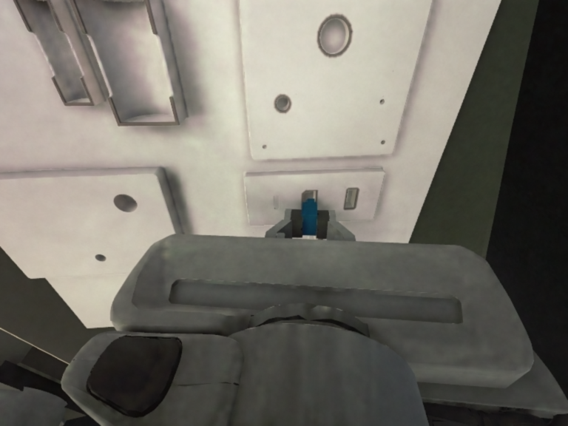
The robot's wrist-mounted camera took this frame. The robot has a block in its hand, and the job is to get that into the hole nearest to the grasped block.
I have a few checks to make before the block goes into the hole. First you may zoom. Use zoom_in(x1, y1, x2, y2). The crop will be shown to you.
zoom_in(270, 160, 370, 260)
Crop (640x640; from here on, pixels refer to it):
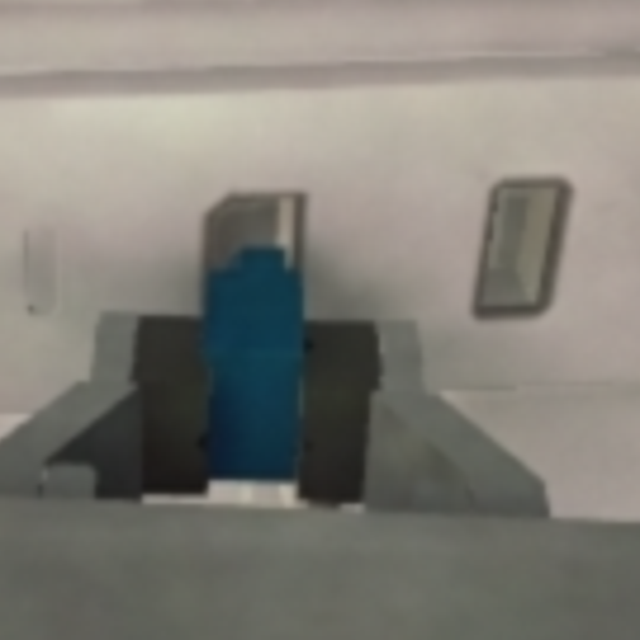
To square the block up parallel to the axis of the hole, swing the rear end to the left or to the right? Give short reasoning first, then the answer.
Leading end at (256, 297)
20 mm back along its center line: (254, 388)
If it were straight, that would be at (281, 387)
The difference has a component of 26.7 px to the left
At about 8.01 px/mm, that's 26.7 / 8.01 = 3.3 mm
Its rear end leans asin(3.3 / 20) = 9° that way, so its leading end points to the right
=> Right
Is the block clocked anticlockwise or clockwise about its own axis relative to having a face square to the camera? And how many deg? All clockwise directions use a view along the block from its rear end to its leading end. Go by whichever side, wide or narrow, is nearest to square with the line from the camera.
Anticlockwise, 1 deg
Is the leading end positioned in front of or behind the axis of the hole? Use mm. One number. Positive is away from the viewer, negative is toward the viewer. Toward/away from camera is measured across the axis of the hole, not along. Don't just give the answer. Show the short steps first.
Leading end at (256, 297), hole at (250, 263)
Gap along the axis ≈ 3.5 mm
Pushed straight in, it lands at (253, 283)
Its miss has a component of 20.2 px away from the viewer
Scale that way ≈ 5.97 px/mm
Offset = 20.2 / 5.97 = 3.4 mm
=> 3.4
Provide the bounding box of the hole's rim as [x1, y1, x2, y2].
[208, 200, 295, 322]
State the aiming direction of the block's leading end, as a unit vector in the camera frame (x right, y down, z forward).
[0.10, -0.59, 0.80]
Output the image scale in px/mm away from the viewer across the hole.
6.0
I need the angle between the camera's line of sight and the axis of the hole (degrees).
35 deg
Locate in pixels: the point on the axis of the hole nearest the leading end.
(254, 277)
